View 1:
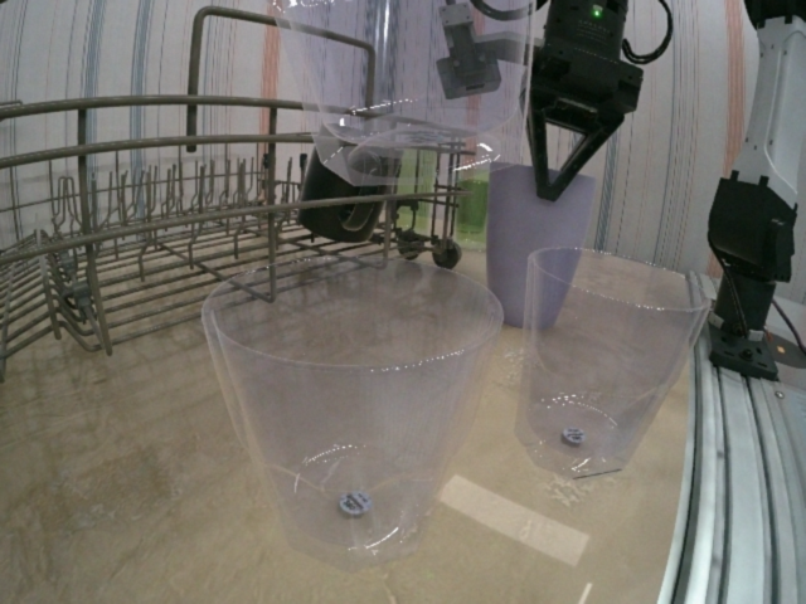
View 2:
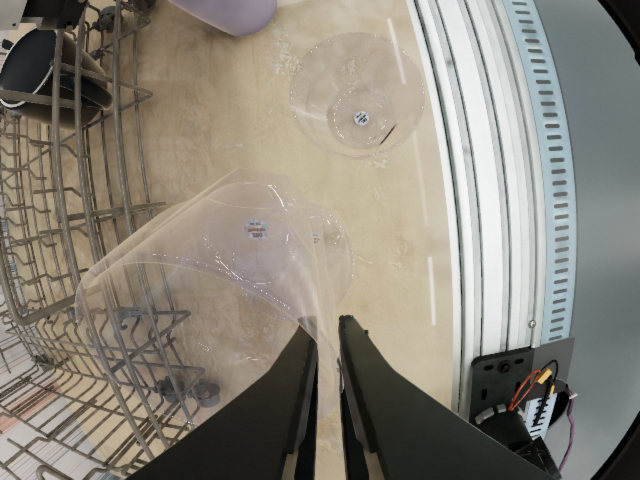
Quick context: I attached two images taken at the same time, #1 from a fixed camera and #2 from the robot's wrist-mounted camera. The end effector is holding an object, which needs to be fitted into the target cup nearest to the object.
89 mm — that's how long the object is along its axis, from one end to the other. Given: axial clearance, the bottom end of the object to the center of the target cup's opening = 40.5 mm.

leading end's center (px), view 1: (424, 148)
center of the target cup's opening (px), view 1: (352, 292)
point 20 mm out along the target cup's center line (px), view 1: (353, 221)
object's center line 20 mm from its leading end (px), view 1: (418, 86)
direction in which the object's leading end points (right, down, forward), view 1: [0.11, 0.76, 0.63]
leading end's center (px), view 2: (257, 226)
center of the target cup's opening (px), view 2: (289, 263)
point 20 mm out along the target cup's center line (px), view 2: (280, 272)
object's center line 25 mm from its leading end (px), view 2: (245, 253)
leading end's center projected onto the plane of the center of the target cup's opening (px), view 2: (281, 217)
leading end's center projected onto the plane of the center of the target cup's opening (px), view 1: (416, 271)

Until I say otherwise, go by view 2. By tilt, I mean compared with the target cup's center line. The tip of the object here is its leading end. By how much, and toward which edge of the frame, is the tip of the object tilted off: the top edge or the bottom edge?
20° toward the top edge

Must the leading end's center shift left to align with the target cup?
no

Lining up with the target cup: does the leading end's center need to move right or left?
right

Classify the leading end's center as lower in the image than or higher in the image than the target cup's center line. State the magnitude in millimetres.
29.6 mm higher

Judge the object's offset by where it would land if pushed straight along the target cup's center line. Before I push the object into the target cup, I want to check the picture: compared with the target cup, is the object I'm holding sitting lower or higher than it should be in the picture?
higher

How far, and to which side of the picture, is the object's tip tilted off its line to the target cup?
7° to the left

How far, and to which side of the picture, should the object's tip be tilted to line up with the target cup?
7° to the right

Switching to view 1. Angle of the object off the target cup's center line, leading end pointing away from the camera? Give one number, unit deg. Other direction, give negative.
+18
